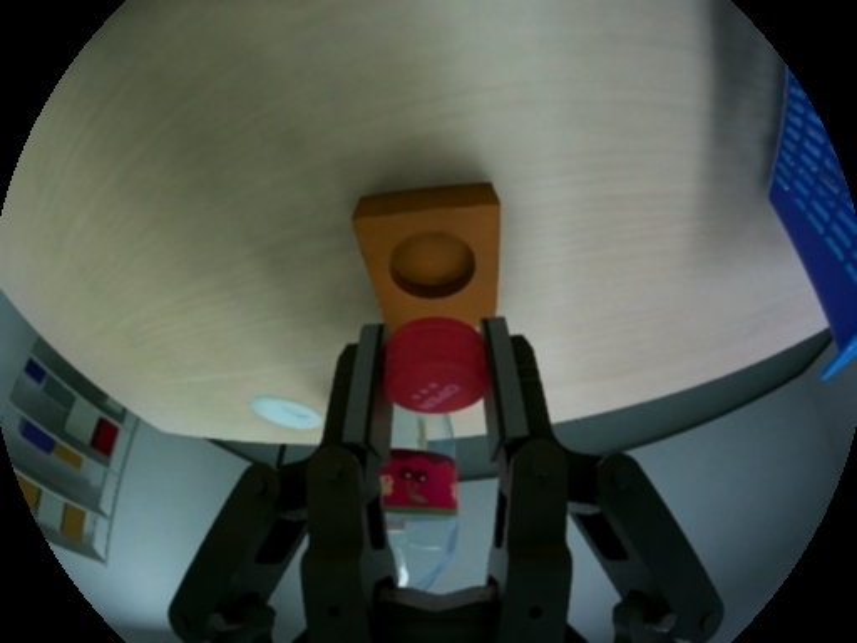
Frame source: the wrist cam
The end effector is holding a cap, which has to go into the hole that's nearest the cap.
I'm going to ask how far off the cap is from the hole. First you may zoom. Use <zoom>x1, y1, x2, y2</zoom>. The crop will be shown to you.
<zoom>300, 190, 630, 520</zoom>
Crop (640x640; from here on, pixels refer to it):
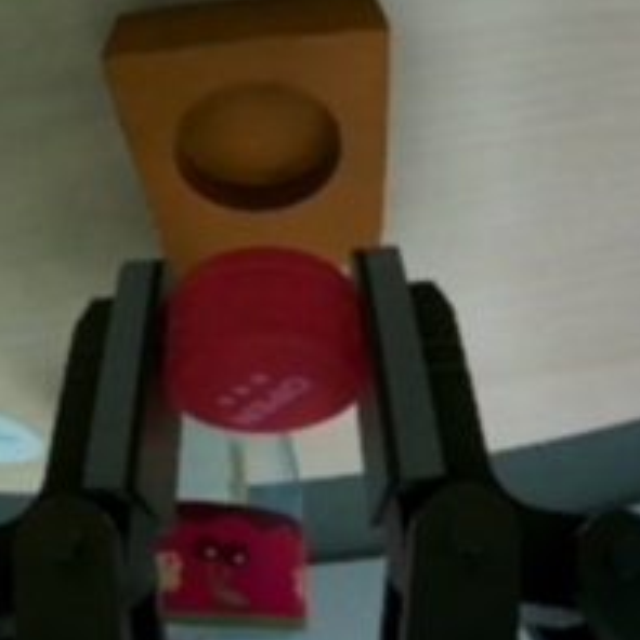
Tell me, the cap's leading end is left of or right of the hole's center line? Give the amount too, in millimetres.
Right, 0.4 mm
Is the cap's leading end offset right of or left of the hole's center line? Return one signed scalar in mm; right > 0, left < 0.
0.4
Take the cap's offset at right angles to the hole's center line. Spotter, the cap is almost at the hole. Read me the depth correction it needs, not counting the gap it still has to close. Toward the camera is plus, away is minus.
-2.7 mm
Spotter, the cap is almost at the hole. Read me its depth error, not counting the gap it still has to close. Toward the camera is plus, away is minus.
+2.7 mm
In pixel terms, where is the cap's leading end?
(263, 309)
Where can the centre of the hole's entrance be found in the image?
(257, 152)
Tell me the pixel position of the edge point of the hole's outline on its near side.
(255, 80)
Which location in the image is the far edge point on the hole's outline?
(258, 212)
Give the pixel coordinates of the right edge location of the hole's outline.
(342, 150)
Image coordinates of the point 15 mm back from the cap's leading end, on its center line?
(264, 395)
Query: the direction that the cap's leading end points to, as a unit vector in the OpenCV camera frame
[0.00, -0.74, 0.67]
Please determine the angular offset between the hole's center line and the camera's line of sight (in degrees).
39 deg
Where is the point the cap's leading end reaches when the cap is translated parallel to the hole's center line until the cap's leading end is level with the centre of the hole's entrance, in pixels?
(258, 141)
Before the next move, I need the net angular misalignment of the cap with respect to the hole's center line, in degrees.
1 deg
